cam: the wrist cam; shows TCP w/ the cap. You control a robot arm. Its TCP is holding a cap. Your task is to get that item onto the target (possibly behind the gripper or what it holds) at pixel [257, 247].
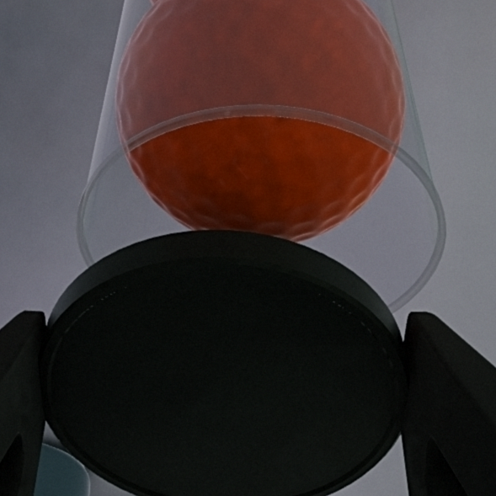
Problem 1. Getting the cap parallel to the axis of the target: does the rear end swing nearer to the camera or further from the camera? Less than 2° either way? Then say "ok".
Further
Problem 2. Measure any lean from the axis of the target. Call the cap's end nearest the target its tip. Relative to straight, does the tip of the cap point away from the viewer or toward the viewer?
away
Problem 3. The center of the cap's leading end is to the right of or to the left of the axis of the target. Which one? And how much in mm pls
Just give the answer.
Left, 4.4 mm
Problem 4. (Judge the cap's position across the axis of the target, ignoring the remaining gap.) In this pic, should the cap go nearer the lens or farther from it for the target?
Nearer
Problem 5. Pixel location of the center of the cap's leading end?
(221, 369)
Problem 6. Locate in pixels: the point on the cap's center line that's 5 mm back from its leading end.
(220, 401)
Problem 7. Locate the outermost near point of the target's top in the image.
(262, 110)
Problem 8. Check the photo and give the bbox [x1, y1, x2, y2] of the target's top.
[74, 111, 446, 349]
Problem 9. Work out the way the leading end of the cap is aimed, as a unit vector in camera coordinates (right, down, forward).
[0.06, -0.49, 0.87]
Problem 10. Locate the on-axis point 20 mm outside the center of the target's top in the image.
(258, 396)
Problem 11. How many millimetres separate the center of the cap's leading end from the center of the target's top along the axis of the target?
7.7 mm
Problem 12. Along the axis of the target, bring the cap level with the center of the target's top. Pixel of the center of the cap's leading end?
(223, 317)
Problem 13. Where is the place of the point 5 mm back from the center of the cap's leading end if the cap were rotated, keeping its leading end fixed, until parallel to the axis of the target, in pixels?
(220, 405)
